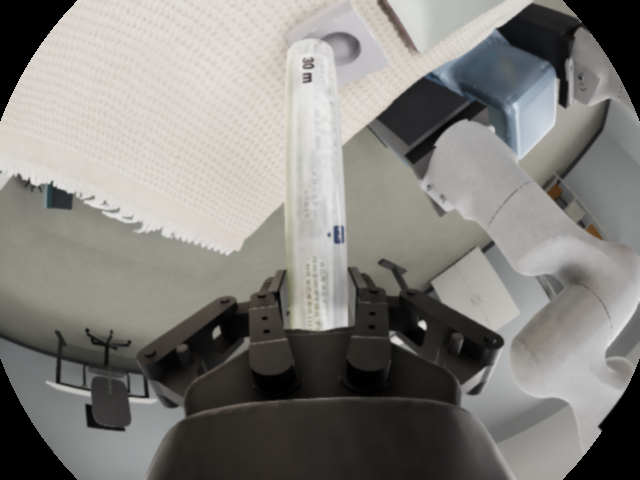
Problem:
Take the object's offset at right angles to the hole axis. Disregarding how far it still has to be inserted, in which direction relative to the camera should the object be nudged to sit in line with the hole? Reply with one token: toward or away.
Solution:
away

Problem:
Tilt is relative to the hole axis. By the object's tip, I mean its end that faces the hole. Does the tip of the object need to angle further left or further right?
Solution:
Further left

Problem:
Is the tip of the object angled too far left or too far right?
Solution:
Too far right

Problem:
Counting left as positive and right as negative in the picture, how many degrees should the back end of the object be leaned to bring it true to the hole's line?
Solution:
-2°

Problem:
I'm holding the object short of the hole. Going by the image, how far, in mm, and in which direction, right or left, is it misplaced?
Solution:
23.7 mm, left

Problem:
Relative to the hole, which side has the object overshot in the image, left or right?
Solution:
Left

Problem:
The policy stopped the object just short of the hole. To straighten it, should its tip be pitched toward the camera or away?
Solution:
Its tip should be pitched away from the camera.

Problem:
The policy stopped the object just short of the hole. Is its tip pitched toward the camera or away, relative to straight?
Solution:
Its tip is pitched toward the camera.
